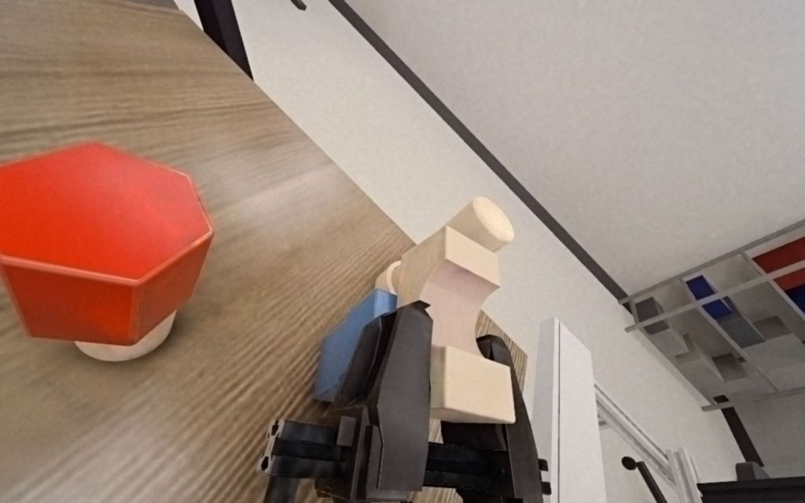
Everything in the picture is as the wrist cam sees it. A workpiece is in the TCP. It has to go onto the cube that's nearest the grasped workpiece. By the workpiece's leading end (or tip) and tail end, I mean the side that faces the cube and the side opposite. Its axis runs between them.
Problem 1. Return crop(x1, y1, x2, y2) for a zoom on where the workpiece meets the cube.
crop(270, 180, 540, 450)
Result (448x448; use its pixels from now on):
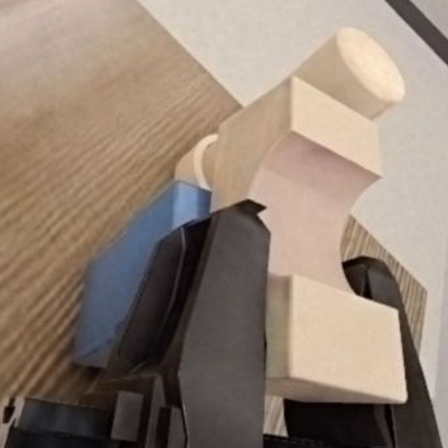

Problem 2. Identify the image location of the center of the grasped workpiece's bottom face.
(255, 251)

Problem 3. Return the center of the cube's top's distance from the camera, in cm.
13.1 cm

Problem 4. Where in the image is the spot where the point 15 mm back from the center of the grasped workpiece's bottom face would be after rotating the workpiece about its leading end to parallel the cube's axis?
(297, 226)

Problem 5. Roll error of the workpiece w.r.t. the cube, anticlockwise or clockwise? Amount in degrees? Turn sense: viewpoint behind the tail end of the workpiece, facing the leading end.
1° clockwise

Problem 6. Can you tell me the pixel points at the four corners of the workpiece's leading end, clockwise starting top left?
(218, 124), (299, 163), (300, 402), (191, 381)

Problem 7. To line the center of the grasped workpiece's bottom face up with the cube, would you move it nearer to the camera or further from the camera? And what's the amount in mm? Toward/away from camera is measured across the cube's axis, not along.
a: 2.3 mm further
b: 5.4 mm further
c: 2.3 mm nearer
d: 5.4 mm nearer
c

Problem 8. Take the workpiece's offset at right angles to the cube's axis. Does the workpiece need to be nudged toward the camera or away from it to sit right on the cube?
Toward it

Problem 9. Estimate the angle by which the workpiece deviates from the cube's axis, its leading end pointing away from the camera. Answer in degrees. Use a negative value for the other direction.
4

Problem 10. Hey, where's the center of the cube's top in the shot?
(223, 244)

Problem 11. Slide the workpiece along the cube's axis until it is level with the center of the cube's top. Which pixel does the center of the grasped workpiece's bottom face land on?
(240, 260)

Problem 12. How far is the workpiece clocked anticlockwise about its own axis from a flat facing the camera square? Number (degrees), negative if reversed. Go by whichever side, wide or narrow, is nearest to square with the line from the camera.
-30

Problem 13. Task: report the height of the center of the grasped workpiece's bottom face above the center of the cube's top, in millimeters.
6.0
